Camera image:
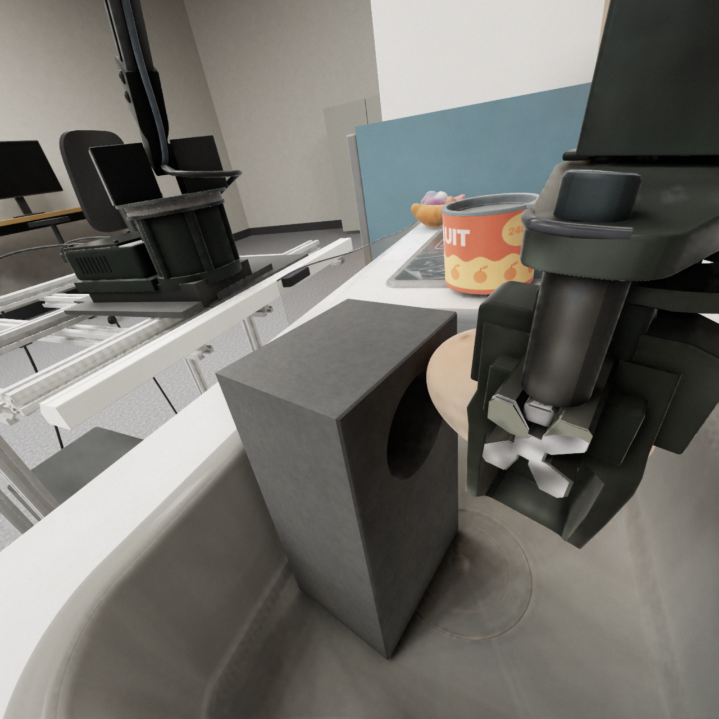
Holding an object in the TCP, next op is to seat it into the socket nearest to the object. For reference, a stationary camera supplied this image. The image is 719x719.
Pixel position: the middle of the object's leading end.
[433, 361]
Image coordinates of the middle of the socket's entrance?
[419, 423]
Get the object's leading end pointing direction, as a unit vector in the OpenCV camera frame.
[-0.75, -0.33, 0.57]
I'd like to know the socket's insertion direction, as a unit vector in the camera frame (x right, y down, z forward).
[-0.79, -0.19, 0.58]
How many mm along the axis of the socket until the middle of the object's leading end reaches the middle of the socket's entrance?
1.1 mm
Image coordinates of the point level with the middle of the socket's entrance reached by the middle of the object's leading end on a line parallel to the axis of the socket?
[430, 360]
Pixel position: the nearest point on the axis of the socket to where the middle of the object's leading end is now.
[422, 424]
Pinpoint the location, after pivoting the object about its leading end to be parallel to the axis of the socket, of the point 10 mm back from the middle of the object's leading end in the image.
[464, 368]
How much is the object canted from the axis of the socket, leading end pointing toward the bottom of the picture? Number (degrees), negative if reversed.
-8
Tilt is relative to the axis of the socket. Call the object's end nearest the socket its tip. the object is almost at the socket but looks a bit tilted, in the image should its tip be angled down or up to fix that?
its tip should be angled down.
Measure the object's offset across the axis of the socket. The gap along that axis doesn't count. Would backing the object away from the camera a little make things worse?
No
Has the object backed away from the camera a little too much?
No
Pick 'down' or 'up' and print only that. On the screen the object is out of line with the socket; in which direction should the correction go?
down
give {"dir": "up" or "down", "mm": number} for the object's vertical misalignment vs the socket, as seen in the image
{"dir": "up", "mm": 19.7}
